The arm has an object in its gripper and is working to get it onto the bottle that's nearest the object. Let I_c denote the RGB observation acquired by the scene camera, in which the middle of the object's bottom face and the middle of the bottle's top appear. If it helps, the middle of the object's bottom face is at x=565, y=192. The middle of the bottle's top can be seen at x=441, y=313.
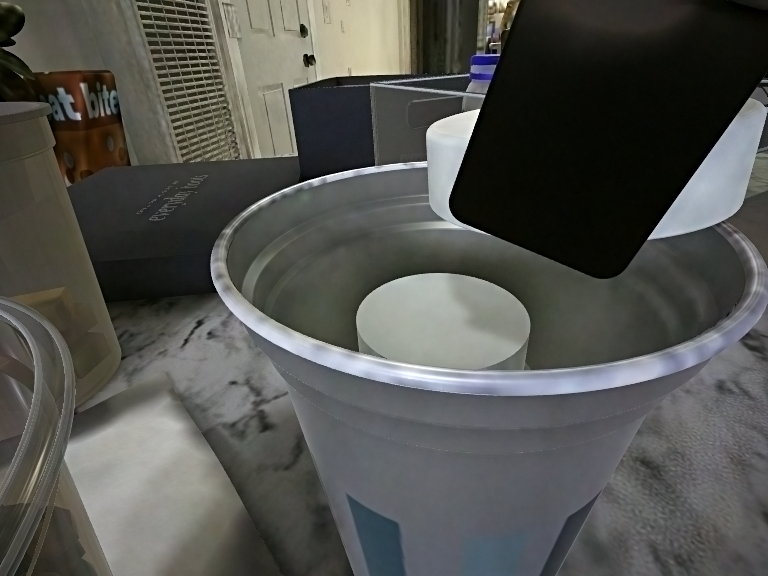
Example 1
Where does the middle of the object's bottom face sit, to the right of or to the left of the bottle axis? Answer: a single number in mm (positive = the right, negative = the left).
21.8
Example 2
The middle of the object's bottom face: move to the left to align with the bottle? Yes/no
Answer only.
Yes
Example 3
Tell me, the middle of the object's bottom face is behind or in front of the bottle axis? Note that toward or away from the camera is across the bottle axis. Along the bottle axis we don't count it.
In front
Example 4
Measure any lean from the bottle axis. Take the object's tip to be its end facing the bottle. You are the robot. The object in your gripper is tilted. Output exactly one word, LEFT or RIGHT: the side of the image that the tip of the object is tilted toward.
RIGHT
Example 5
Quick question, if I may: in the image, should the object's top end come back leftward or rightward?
It should come back 4° rightward.
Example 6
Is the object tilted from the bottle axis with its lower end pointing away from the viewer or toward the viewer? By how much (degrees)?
Toward, 1 degree
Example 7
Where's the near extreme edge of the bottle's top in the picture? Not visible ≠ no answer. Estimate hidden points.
x=425, y=370
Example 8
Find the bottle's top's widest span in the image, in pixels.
175 px
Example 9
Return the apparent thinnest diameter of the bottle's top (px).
97 px
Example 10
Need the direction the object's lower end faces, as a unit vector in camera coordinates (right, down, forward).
[0.12, 0.87, 0.47]
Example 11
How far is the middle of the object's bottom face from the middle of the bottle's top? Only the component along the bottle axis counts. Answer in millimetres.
32.2 mm
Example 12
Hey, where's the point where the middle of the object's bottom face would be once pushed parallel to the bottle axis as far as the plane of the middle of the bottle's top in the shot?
x=539, y=341
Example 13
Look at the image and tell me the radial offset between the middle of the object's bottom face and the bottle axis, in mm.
22.7 mm
